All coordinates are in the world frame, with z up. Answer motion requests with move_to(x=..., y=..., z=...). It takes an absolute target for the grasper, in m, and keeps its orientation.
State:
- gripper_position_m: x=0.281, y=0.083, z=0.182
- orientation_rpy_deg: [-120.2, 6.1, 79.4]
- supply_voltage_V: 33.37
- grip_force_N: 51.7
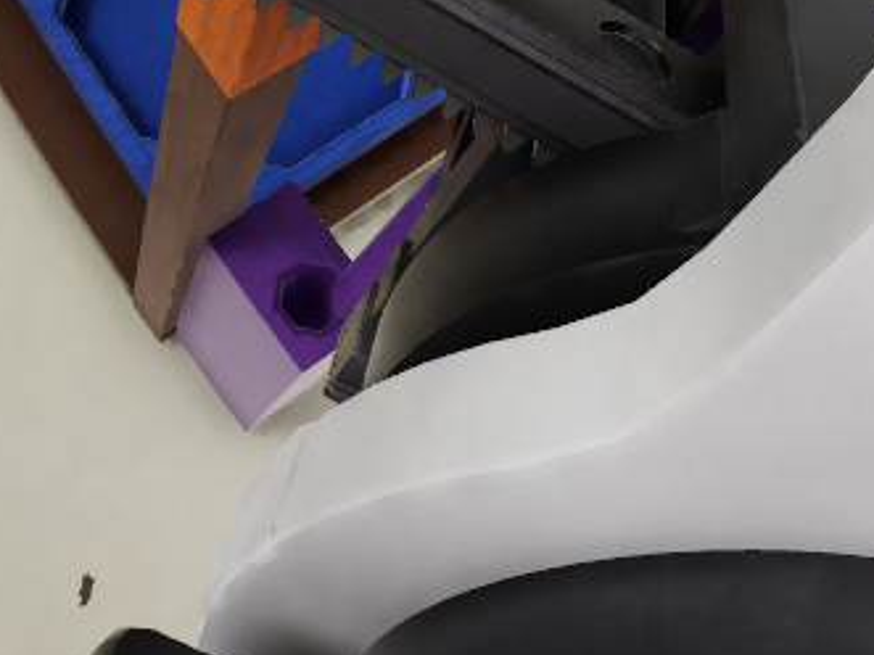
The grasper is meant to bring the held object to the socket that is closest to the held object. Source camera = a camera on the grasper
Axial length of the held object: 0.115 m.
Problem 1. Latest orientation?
[-120.2, 6.1, 79.4]
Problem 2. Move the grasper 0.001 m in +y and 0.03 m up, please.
move_to(x=0.281, y=0.084, z=0.212)
